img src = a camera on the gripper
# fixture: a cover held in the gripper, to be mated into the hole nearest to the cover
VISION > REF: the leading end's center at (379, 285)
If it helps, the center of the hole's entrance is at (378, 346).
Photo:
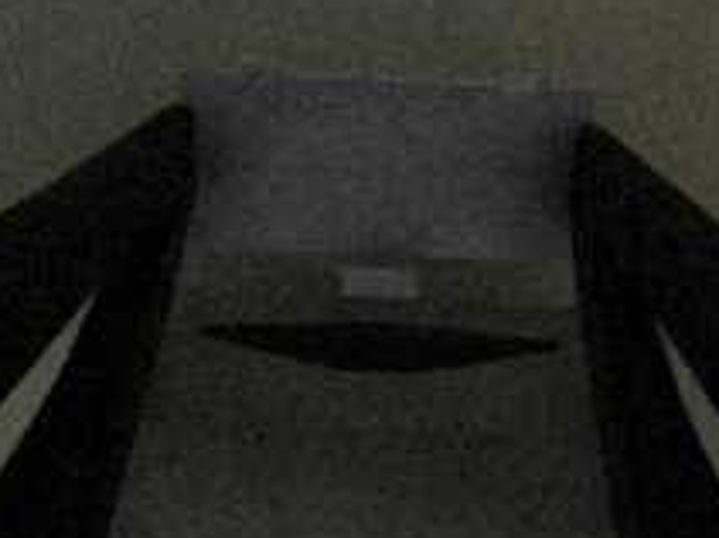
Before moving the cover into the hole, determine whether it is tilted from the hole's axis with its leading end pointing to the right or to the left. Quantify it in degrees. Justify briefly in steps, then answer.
Leading end at (379, 285)
30 mm back along its center line: (385, 120)
If it were straight, that would be at (387, 110)
The difference has a component of 1.7 px to the left
At about 7.05 px/mm, that's 1.7 / 7.05 = 0.2 mm
Its rear end leans asin(0.2 / 30) = 0° that way
=> 0°
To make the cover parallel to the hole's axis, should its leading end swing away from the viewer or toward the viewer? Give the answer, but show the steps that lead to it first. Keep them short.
If it were straight, the cover would be seen about 50° from end-on
It's seen about 45° from end-on
Its rear end leans 50 - 45 = 5° toward the viewer, so its leading end points away from the viewer
=> Toward
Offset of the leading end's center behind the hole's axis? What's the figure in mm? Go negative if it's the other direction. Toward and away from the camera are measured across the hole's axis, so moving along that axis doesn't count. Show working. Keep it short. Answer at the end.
Leading end at (379, 285), hole at (378, 346)
Gap along the axis ≈ 21.3 mm
Pushed straight in, it lands at (374, 395)
Its miss has a component of 49.0 px toward the viewer
Scale that way ≈ 4.83 px/mm
Offset = 49.0 / 4.83 = 10.1 mm
=> -10.1
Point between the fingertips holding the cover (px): (385, 147)
